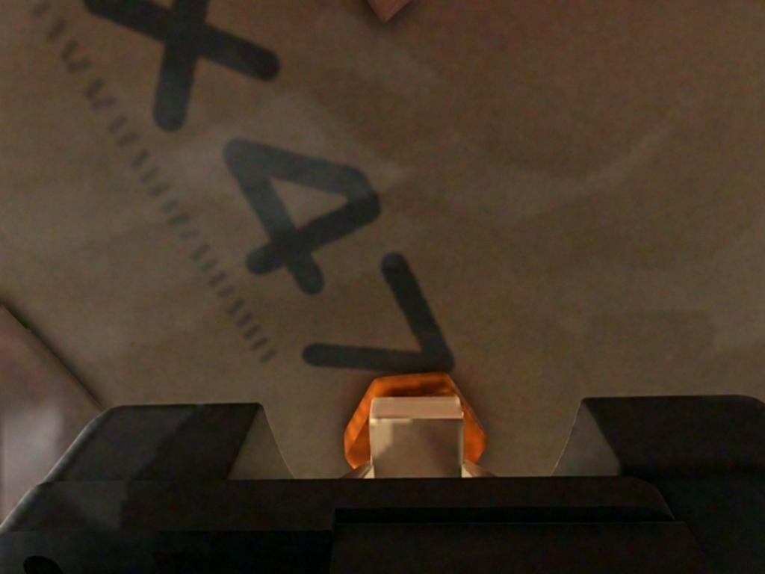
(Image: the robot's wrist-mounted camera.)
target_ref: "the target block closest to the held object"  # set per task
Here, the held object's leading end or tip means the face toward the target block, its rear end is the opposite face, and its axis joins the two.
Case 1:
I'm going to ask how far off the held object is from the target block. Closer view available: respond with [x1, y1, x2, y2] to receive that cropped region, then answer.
[260, 314, 520, 574]
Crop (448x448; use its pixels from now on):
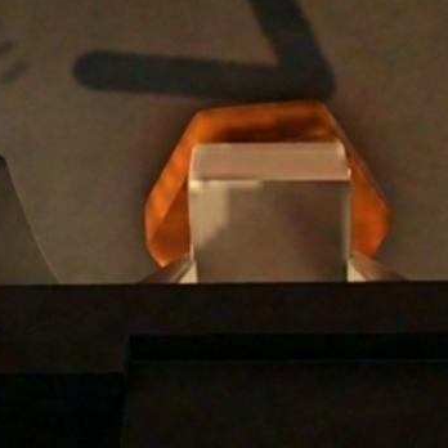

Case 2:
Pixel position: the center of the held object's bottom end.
[271, 273]

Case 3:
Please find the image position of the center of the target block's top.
[272, 235]

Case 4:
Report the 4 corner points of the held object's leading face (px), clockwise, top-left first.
[193, 141], [343, 139], [343, 395], [204, 394]

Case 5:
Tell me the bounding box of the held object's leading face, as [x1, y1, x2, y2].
[193, 139, 343, 395]

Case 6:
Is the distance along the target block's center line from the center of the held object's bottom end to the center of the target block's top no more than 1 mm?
No

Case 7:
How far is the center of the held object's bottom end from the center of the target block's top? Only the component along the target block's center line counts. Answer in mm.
11.2 mm

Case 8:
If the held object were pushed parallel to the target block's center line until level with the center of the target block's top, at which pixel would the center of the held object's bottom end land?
[261, 236]

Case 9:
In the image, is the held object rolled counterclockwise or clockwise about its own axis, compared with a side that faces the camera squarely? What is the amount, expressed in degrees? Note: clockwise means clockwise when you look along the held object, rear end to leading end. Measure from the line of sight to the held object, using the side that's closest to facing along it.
0.6 degrees clockwise

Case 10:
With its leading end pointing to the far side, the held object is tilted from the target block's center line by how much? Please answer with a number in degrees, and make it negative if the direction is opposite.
+8.3

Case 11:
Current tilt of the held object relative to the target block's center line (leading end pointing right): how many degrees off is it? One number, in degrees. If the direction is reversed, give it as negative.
+7.3

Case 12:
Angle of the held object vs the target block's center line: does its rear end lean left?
Yes

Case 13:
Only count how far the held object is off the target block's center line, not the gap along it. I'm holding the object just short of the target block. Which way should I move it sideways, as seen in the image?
Right.

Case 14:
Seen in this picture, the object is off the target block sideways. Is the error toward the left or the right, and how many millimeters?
Toward the left, 2.3 mm
